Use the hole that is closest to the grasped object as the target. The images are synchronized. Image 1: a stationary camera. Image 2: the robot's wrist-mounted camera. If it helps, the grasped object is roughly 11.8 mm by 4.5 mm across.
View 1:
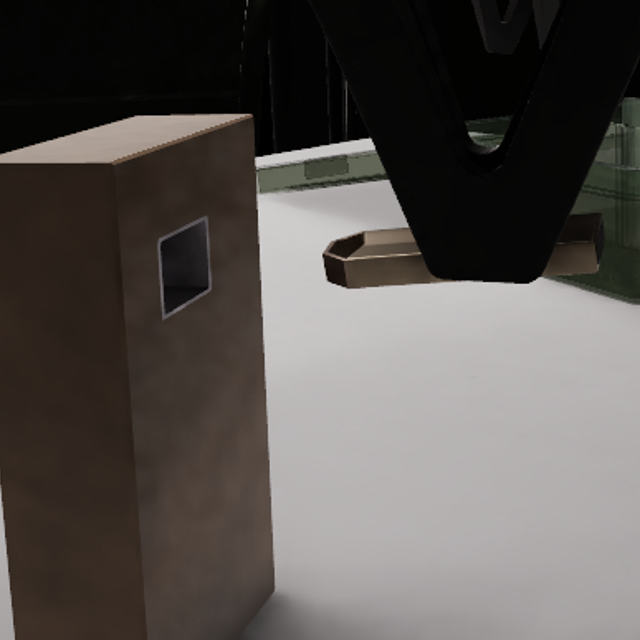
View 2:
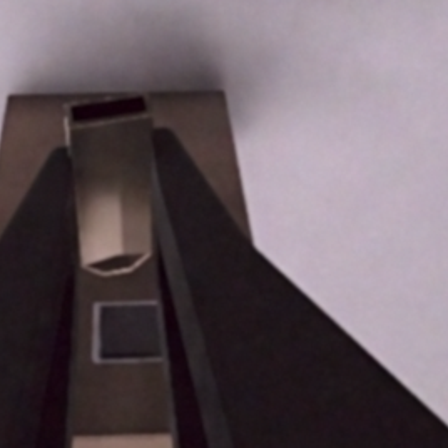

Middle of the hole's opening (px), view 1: (185, 266)
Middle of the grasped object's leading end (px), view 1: (328, 261)
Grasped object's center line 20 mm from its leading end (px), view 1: (469, 251)
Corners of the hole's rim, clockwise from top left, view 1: (160, 242), (205, 219), (209, 288), (164, 315)
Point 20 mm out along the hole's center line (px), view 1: (320, 269)
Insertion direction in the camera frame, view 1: [-0.94, -0.04, 0.34]
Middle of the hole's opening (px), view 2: (147, 330)
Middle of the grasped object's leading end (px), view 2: (115, 262)
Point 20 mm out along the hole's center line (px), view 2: (147, 259)
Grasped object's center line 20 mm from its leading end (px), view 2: (112, 187)
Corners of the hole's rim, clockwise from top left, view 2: (98, 305), (193, 302), (198, 357), (97, 359)
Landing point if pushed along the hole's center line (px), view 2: (117, 331)
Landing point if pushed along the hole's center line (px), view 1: (199, 258)

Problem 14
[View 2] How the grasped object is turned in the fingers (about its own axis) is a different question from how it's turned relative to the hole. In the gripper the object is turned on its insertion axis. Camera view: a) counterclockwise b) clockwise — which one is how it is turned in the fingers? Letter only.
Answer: a

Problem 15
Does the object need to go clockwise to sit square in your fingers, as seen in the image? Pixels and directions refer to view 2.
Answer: Yes

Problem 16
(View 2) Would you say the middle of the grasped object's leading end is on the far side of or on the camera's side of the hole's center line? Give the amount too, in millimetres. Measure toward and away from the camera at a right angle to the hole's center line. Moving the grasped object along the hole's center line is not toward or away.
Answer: 0.0 mm

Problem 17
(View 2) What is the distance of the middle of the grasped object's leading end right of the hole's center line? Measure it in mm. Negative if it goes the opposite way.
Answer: -5.4

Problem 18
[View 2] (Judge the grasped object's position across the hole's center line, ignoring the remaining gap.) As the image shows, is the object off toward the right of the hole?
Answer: No

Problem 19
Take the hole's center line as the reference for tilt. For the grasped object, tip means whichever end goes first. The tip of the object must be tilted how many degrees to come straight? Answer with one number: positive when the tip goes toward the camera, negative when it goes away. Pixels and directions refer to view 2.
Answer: +5°

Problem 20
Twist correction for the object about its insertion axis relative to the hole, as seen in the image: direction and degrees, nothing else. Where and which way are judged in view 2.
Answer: clockwise 9°
